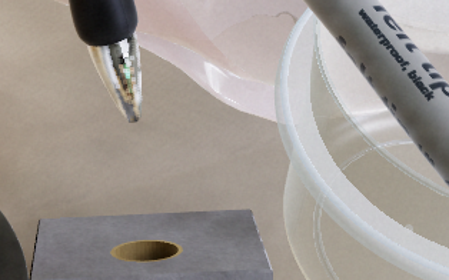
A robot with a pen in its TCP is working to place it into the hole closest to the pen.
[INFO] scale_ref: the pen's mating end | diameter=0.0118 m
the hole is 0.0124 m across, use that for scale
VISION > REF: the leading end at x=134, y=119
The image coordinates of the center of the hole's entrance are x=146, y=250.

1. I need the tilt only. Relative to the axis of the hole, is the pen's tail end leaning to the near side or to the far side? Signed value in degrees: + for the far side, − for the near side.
-14
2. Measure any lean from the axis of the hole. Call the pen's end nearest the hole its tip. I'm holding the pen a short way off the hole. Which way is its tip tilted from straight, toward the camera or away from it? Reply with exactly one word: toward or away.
away
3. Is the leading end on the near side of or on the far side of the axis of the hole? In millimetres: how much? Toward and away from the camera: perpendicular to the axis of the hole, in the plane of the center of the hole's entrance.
far side, 3.0 mm
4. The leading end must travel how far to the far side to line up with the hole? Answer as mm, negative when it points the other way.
-3.0
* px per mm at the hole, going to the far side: 1.6
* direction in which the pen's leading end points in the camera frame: [0.23, 0.81, 0.54]
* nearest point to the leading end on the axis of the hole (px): x=141, y=122
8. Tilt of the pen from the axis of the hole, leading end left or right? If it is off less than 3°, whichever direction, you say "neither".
right
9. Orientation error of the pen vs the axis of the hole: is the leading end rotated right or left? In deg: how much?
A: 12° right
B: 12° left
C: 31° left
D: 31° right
A
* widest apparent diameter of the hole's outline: 64 px
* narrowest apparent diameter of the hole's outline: 20 px
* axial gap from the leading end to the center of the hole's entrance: 25.4 mm
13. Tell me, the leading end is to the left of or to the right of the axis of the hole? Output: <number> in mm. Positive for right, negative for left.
-1.3
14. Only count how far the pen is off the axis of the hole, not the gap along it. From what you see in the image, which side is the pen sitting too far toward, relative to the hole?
The left
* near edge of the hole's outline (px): x=147, y=260
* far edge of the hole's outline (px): x=146, y=241
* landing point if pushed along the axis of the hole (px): x=139, y=246
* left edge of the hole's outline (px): x=114, y=252
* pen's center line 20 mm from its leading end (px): x=107, y=24
